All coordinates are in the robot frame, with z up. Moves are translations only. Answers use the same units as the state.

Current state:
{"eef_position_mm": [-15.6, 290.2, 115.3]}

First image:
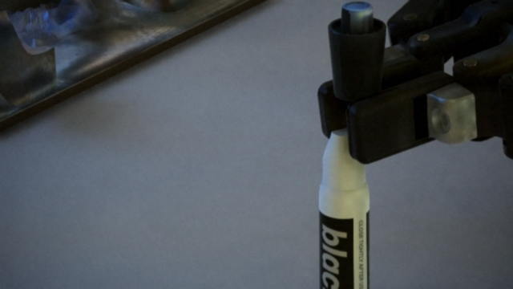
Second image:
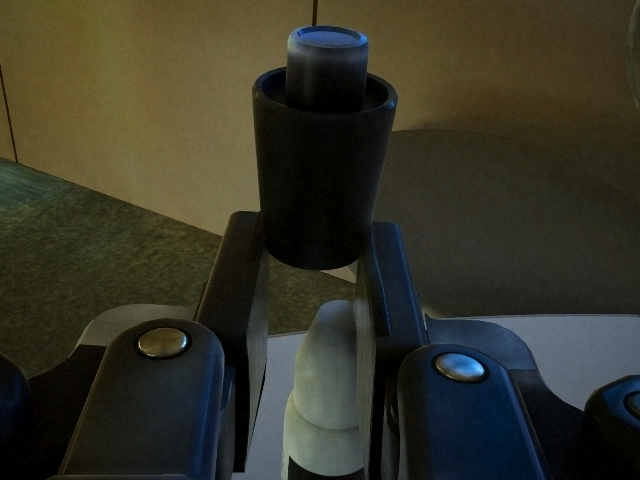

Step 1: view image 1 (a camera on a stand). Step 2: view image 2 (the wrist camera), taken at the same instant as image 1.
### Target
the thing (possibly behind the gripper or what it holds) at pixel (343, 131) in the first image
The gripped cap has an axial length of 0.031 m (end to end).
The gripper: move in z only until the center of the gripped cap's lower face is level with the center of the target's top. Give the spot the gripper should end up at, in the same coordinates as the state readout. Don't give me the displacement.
[-15.6, 290.2, 100.3]

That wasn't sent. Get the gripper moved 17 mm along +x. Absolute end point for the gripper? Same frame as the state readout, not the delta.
[1.4, 290.2, 115.3]
